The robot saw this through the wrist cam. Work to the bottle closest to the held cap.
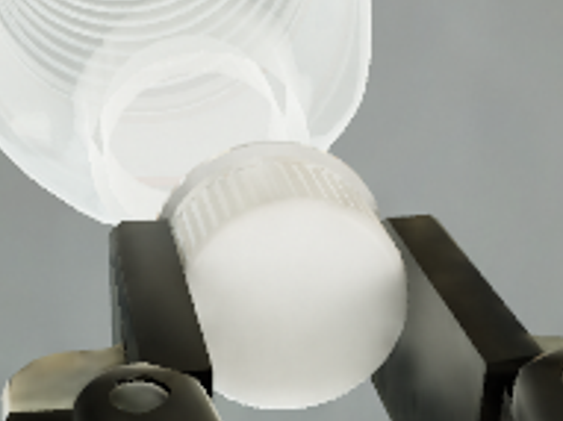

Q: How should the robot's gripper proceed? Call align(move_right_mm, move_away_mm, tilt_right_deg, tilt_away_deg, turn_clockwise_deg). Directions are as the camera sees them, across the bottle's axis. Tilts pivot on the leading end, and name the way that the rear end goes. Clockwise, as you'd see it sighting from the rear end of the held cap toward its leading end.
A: align(-4.9, -9.3, -4, 1, 0)

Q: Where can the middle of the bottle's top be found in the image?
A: (196, 157)

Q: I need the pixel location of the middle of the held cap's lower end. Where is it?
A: (264, 248)

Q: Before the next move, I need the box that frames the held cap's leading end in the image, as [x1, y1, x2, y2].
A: [147, 138, 380, 351]

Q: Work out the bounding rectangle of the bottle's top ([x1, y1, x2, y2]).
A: [104, 70, 289, 240]

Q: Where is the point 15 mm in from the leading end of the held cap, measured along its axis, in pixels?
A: (290, 305)

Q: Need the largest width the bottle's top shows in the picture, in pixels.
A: 186 px

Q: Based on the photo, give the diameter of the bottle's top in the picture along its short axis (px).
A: 168 px

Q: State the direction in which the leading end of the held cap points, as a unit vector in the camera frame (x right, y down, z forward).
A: [-0.04, -0.40, 0.91]

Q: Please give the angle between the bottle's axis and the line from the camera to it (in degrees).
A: 23 deg

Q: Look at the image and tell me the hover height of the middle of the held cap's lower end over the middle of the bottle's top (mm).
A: 9.3 mm

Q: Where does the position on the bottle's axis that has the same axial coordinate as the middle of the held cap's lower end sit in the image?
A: (204, 189)

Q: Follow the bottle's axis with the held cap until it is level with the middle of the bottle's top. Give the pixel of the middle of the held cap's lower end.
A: (254, 214)

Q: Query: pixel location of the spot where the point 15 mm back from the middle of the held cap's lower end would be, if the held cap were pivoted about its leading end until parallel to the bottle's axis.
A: (282, 310)
